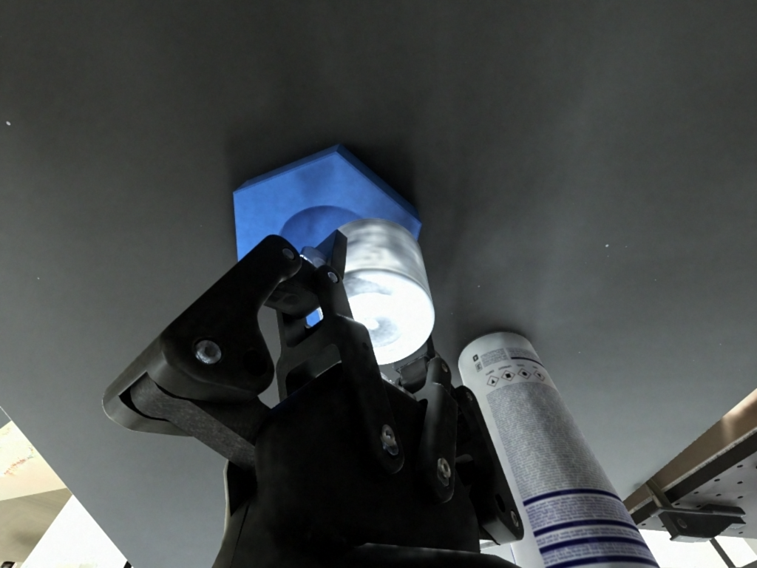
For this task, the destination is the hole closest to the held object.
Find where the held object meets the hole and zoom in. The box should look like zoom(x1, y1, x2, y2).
zoom(170, 110, 500, 440)
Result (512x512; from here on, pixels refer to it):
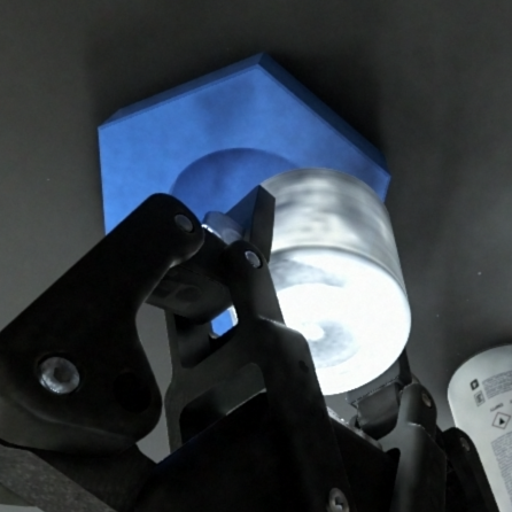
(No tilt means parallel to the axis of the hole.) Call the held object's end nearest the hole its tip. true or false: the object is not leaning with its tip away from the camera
true
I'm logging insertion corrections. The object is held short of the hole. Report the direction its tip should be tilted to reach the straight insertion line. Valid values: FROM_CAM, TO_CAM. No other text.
FROM_CAM
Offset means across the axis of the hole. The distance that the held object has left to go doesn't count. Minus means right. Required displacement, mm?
24.8 mm
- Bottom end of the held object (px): (306, 240)
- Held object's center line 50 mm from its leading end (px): (304, 332)
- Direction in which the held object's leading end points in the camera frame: [-0.01, -0.59, 0.80]
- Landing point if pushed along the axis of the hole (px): (307, 236)
